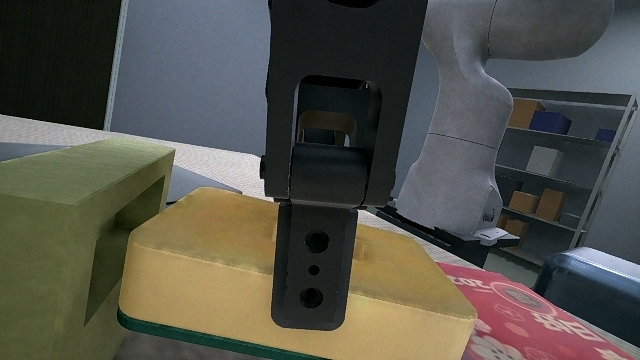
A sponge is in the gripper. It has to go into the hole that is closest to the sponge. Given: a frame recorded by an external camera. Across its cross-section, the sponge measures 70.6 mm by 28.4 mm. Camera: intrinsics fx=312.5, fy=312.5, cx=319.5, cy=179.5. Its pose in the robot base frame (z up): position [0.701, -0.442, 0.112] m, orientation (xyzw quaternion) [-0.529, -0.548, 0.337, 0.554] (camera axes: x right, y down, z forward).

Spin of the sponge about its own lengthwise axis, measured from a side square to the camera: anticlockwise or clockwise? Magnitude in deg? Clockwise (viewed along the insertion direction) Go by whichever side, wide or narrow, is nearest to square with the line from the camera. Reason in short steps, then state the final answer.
Across its leading end, its midline runs from (159, 268) to (171, 202)
Square to the camera, that would run from (152, 273) to (177, 202)
So it's rolled about 27° anticlockwise
Answer: Anticlockwise, 27 degrees
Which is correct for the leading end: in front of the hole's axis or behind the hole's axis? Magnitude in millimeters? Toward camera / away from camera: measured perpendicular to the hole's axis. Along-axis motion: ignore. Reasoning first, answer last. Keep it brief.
Leading end at (165, 236), hole at (135, 230)
Gap along the axis ≈ 10.7 mm
Pushed straight in, it lands at (135, 232)
Its miss has a component of 0.6 px away from the viewer
Scale that way ≈ 0.64 px/mm
Offset = 0.6 / 0.64 = 0.9 mm
Answer: Behind, 0.9 mm
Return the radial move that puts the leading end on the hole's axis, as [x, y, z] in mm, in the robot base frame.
[0.6, 0.0, 1.0]
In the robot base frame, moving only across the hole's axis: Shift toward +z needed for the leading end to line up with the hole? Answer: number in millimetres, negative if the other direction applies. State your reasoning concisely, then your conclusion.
Move toward the bottom of the picture ≈ -0.7 mm, along [0.41, 0.02, -0.91]
Move away from the viewer ≈ -0.9 mm, along [-0.91, -0.05, -0.41]
z: -0.7 × -0.91 + -0.9 × -0.41 = 1.0 mm
Answer: 1.0
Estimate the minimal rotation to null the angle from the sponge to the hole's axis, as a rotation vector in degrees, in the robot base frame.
[0, 0, 11]
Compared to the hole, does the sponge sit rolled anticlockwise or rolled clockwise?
Anticlockwise
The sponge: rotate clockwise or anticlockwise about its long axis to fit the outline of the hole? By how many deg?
Clockwise, 2 degrees
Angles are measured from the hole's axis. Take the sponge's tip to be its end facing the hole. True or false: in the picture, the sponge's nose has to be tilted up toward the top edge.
False
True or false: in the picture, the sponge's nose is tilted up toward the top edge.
True
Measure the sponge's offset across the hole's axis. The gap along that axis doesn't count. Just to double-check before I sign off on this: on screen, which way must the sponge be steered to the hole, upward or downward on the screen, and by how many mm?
Upward, 0.7 mm
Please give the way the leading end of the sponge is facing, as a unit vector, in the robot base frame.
[-0.14, -0.99, 0.01]
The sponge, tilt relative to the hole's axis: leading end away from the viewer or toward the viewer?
Away
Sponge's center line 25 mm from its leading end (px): (228, 250)
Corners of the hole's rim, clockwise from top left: (98, 227), (165, 173), (155, 231), (83, 328)
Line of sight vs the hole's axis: 77 degrees
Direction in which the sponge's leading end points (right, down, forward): [-0.97, -0.25, -0.08]
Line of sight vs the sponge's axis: 72 degrees
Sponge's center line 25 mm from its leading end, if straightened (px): (229, 245)
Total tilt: 11 degrees
